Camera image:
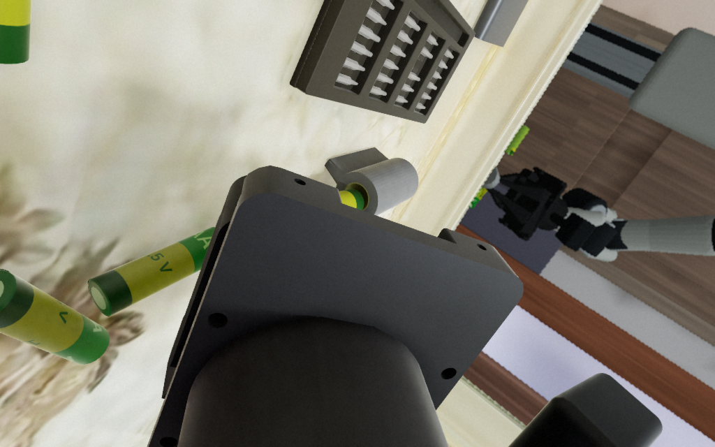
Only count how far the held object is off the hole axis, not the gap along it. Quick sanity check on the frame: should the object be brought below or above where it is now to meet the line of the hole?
Above
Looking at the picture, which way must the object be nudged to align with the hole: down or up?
Up
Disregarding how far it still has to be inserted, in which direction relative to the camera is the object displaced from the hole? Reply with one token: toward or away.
away
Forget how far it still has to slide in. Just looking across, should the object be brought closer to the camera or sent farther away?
closer
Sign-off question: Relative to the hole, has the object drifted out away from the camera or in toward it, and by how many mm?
Out away from the camera, 2.2 mm
